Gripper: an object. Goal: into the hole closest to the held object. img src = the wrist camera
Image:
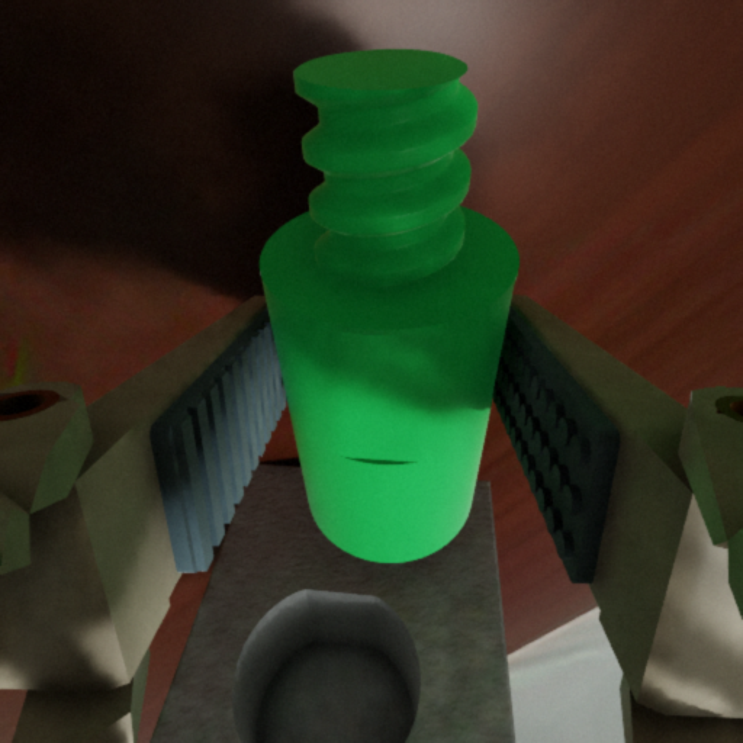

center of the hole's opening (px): [327, 674]
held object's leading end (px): [389, 484]
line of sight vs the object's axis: 34°
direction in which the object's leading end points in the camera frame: [0.03, 0.73, 0.68]
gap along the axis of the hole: 34.8 mm
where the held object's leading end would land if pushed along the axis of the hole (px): [388, 555]
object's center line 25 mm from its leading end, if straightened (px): [390, 415]
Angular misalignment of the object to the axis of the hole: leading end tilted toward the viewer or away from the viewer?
away
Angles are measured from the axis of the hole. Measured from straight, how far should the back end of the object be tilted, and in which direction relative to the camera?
3°, away from the camera
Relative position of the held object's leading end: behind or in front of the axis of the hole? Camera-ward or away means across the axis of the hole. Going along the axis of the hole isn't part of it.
behind
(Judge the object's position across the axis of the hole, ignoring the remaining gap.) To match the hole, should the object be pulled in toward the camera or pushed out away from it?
Pulled in
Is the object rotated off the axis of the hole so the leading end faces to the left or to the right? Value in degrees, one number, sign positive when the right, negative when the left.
1
